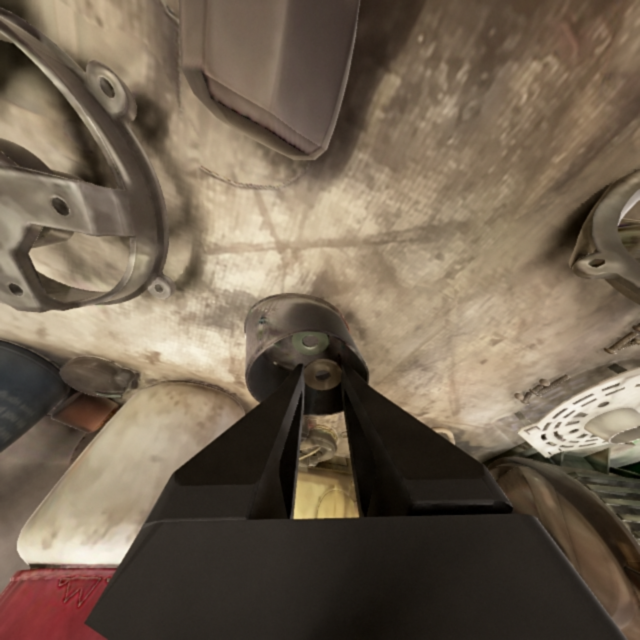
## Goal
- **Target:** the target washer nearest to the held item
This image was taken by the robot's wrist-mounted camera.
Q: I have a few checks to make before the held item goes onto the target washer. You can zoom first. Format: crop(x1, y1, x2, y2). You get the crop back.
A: crop(260, 310, 380, 430)
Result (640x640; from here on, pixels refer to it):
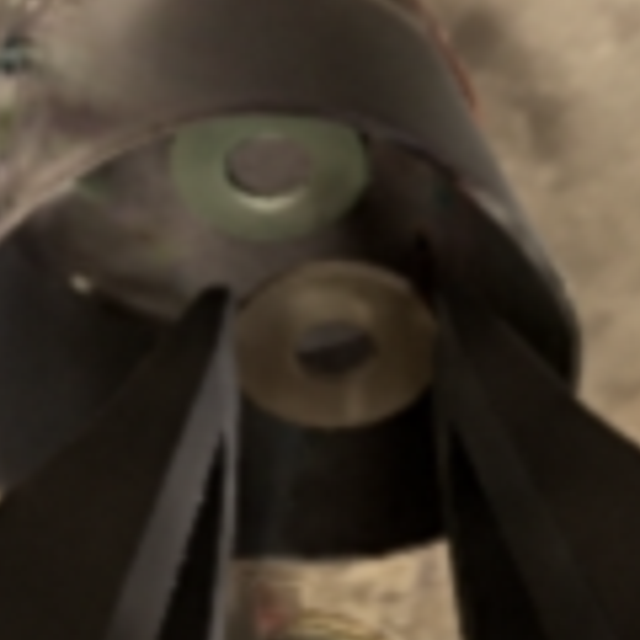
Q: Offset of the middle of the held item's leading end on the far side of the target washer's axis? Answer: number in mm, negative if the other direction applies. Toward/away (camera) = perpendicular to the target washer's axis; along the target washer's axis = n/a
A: 1.9
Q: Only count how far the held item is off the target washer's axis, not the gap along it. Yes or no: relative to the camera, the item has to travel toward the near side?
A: Yes
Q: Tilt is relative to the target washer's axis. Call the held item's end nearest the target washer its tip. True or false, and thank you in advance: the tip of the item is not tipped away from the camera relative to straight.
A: False
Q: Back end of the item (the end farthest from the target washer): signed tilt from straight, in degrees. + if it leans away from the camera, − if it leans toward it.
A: -6°
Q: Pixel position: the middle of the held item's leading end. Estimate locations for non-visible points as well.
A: [334, 340]
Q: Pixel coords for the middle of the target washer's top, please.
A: [270, 169]
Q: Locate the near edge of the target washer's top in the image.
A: [268, 89]
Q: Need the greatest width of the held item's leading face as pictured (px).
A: 211
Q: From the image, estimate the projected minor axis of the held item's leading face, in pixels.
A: 155
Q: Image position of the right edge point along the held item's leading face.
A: [439, 340]
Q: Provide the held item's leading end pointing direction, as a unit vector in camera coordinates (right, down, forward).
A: [-0.02, -0.49, 0.87]
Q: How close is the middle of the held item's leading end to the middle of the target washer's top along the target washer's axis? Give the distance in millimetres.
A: 26.4 mm
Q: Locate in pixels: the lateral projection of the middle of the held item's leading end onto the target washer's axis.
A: [264, 329]
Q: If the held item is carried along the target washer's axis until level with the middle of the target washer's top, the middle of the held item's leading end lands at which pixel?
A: [328, 180]
